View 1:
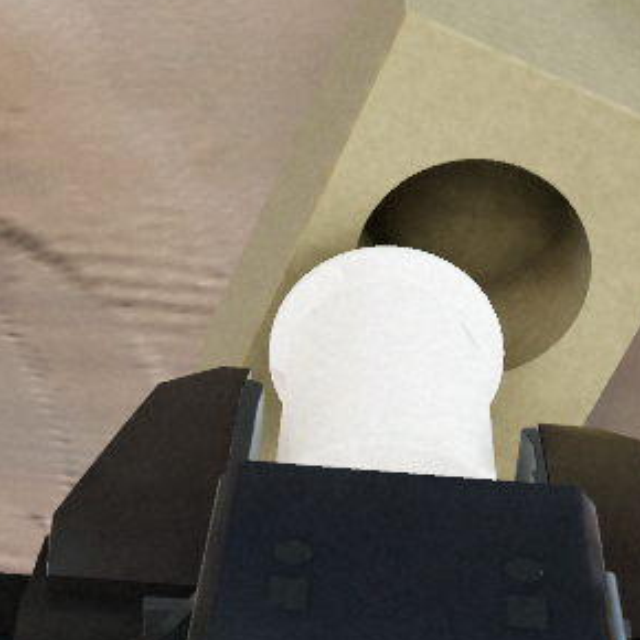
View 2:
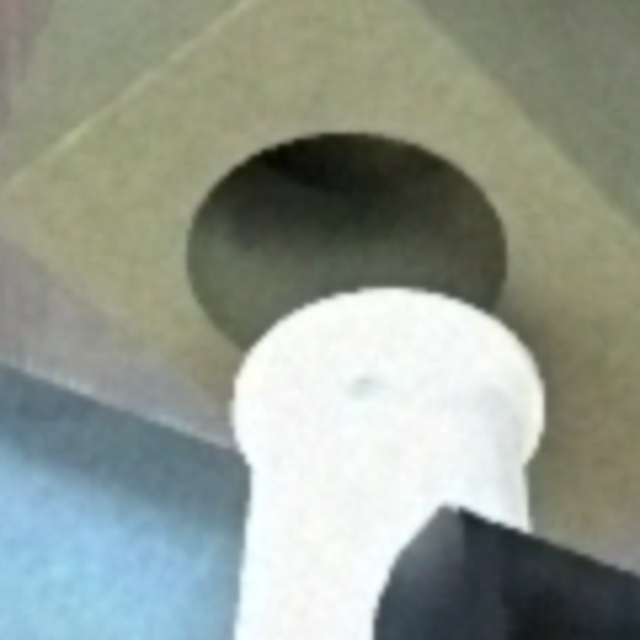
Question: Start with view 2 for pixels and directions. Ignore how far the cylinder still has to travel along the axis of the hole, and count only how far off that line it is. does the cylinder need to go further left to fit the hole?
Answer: yes
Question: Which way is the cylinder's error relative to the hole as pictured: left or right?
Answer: Right
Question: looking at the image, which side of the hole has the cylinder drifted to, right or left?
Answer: right
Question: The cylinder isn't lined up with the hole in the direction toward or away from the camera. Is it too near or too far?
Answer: Too far
